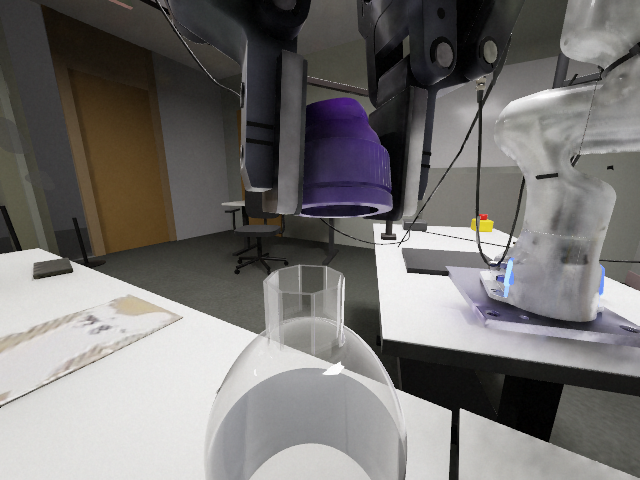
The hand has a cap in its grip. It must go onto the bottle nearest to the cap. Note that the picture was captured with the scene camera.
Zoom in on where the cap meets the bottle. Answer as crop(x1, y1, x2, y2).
crop(220, 80, 480, 340)
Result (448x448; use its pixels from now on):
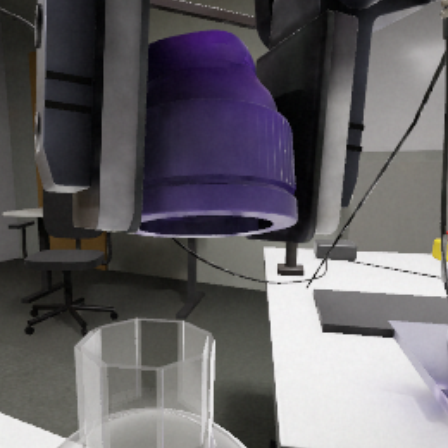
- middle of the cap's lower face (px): (203, 227)
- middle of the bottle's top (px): (146, 340)
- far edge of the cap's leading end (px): (198, 238)
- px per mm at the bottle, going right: 5.2
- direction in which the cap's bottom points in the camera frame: [0.01, 1.00, -0.03]
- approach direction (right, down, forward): [0.00, 0.97, 0.23]
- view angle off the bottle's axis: 68.1 degrees
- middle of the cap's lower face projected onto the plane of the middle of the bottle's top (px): (201, 341)
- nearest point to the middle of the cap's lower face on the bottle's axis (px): (144, 227)
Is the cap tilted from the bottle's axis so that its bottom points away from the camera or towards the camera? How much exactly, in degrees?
14.8 degrees towards
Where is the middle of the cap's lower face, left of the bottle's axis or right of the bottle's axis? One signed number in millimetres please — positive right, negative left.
10.5
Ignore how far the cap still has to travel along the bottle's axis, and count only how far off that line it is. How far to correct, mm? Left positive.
10.5 mm
